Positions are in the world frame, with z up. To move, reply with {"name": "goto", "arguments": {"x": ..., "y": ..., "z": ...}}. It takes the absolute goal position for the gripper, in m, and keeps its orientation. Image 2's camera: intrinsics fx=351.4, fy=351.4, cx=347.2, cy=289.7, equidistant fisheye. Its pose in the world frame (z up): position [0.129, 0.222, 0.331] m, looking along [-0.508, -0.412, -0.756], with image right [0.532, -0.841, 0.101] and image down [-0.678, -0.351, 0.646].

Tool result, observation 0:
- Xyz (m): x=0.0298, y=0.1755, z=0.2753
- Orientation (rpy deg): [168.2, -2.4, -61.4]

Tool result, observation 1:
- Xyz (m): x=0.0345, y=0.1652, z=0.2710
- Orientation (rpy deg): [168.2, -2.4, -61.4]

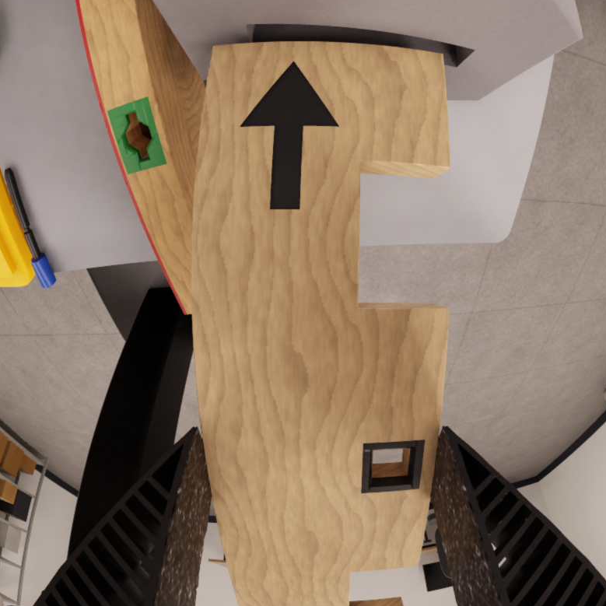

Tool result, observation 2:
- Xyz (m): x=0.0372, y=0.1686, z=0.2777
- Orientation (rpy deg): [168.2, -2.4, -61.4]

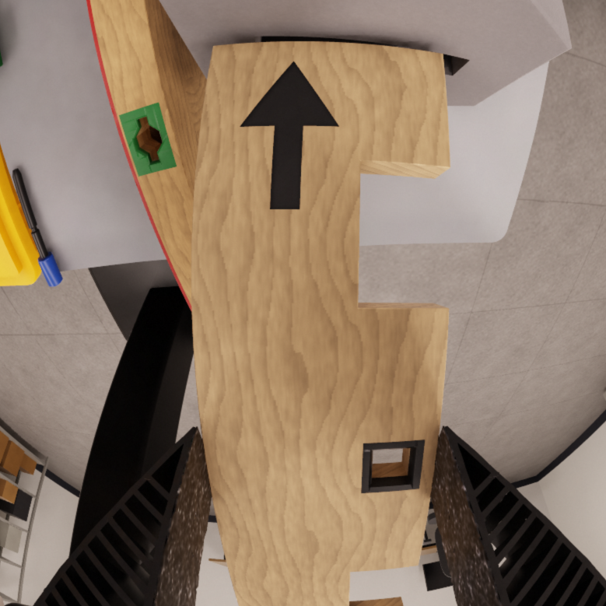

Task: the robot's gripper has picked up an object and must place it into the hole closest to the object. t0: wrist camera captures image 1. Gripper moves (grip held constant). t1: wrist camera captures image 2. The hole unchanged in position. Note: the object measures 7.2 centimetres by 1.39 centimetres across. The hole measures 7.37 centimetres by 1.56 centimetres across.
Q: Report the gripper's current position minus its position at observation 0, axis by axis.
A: x=0.0074, y=-0.0069, z=0.0024

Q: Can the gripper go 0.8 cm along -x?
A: {"name": "goto", "arguments": {"x": 0.0292, "y": 0.1686, "z": 0.2777}}
